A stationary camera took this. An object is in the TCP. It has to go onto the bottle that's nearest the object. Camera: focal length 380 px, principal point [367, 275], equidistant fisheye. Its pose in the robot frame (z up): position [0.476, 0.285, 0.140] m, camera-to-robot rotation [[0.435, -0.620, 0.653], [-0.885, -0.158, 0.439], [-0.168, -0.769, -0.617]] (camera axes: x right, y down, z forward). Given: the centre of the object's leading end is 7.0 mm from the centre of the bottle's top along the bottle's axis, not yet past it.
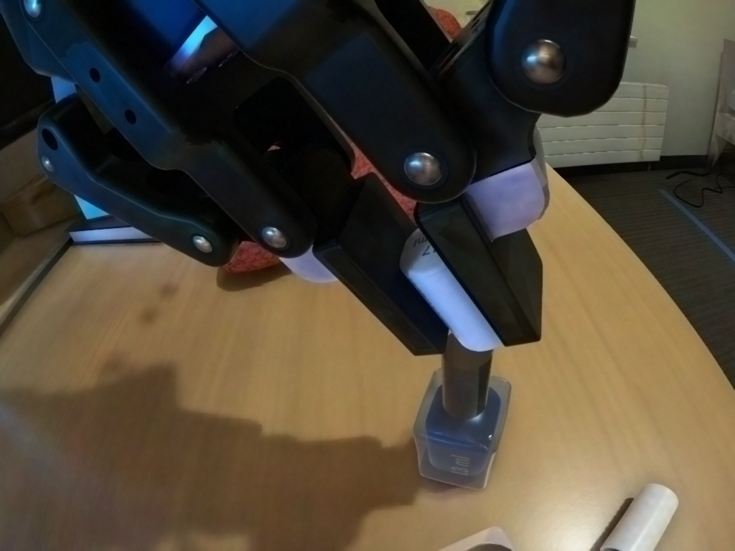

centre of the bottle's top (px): [467, 348]
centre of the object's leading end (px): [488, 320]
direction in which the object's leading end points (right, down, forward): [0.59, 0.63, 0.51]
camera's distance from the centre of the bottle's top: 9.5 cm
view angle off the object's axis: 42°
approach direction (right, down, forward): [0.17, 0.77, 0.62]
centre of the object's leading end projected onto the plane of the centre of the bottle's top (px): [487, 339]
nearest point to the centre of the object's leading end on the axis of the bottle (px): [467, 329]

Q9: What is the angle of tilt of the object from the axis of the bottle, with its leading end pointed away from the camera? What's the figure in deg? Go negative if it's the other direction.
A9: 7

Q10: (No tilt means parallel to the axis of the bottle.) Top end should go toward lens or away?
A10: away

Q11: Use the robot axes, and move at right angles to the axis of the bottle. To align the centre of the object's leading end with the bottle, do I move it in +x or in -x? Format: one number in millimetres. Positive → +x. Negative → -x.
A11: -4.0

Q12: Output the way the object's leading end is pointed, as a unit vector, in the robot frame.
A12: [0.20, -0.39, -0.90]

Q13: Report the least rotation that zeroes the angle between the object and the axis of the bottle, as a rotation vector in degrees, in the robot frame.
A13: [23, 12, 0]

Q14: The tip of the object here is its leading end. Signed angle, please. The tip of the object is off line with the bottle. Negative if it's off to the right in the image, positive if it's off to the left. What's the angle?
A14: -25°

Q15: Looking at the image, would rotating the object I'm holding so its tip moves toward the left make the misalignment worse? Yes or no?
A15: No

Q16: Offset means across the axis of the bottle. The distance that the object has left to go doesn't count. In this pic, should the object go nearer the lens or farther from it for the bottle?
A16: Nearer

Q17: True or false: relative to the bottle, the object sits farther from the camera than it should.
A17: True
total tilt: 26°
